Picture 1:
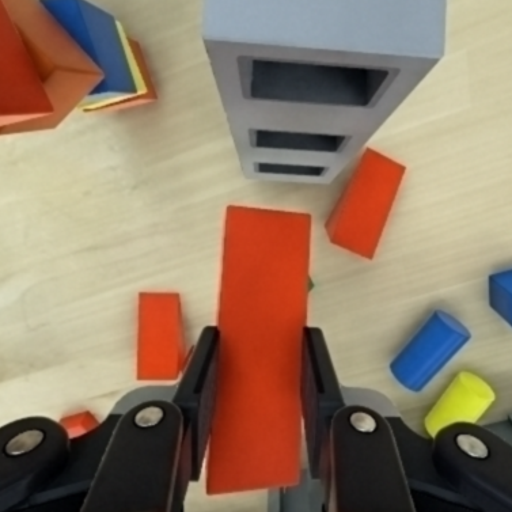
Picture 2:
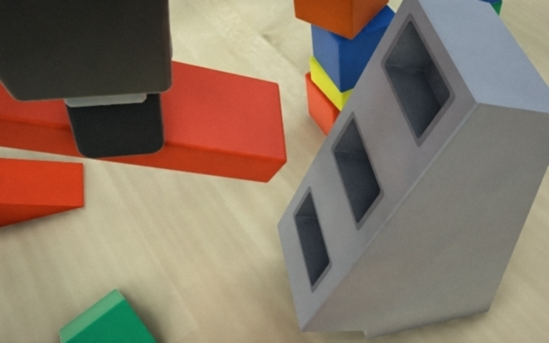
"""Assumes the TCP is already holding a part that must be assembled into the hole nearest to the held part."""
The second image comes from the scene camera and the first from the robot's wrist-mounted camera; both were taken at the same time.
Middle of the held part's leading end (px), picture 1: (266, 213)
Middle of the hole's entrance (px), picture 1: (298, 141)
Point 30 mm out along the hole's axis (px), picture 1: (294, 223)
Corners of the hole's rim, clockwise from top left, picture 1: (254, 130), (346, 136), (335, 151), (256, 146)
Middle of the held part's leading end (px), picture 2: (273, 132)
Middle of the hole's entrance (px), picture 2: (355, 169)
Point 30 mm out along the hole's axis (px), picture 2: (268, 162)
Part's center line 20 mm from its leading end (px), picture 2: (213, 122)
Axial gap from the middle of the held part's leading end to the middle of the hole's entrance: 27 mm
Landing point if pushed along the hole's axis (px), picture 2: (350, 141)
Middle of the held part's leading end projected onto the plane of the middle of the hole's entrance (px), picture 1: (270, 137)
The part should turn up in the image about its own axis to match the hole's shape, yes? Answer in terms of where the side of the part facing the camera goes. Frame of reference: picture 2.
Yes
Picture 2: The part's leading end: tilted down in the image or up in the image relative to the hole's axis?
Down
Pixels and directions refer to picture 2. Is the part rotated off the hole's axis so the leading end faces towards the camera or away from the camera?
Away
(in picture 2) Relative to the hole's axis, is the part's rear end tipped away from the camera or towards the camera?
Towards
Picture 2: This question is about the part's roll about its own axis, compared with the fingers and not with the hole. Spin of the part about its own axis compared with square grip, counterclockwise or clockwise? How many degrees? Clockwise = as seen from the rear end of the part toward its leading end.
12.0° clockwise
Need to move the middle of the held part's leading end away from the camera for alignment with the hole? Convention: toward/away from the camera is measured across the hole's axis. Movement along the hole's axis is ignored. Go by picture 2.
No
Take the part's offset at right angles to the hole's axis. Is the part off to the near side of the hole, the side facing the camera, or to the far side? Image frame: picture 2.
far
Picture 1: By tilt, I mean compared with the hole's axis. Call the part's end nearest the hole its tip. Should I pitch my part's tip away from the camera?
No.
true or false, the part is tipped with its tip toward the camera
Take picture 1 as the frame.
false
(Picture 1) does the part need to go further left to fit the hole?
no
